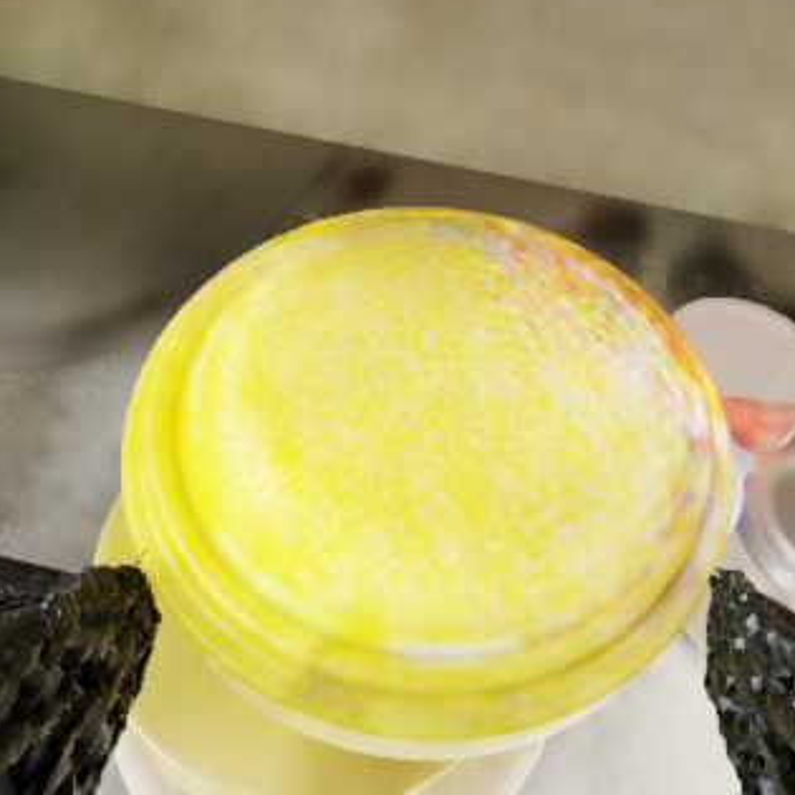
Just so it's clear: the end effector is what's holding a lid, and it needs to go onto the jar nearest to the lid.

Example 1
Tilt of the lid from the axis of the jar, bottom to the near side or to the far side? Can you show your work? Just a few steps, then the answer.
Bottom at (432, 434)
20 mm back along its center line: (437, 382)
If it were straight, that would be at (435, 377)
The difference has a component of 5.1 px to the near side
At about 3.96 px/mm, that's 5.1 / 3.96 = 1.3 mm
Its tail end leans asin(1.3 / 20) = 4° that way, so its bottom points to the far side
=> far side
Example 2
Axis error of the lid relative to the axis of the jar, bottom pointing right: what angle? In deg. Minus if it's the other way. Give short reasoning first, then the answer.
Bottom at (432, 434)
20 mm back along its center line: (437, 382)
If it were straight, that would be at (435, 377)
The difference has a component of 1.3 px right
At about 5.03 px/mm, that's 1.3 / 5.03 = 0.3 mm
Its tail end leans asin(0.3 / 20) = 1° that way, so its bottom points left
=> -1
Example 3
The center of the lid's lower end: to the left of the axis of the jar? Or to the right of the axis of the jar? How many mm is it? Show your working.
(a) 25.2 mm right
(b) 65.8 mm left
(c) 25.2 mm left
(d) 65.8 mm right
Bottom at (432, 434), jar at (327, 520)
Gap along the axis ≈ 22.5 mm
Pushed straight on, it lands at (429, 485)
Its miss has a component of 103.7 px right
Scale that way ≈ 4.11 px/mm
Offset = 103.7 / 4.11 = 25.2 mm
=> a
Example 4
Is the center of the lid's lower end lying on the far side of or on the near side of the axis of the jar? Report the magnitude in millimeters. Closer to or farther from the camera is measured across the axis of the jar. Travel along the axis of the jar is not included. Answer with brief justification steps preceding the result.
Bottom at (432, 434), jar at (327, 520)
Gap along the axis ≈ 22.5 mm
Pushed straight on, it lands at (429, 485)
Its miss has a component of 24.0 px to the far side
Scale that way ≈ 3.74 px/mm
Offset = 24.0 / 3.74 = 6.4 mm
=> 6.4 mm to the far side
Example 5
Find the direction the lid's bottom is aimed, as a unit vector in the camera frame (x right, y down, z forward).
[-0.07, 0.64, 0.77]
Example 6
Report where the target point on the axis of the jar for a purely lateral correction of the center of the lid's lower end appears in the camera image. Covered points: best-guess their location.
(317, 471)
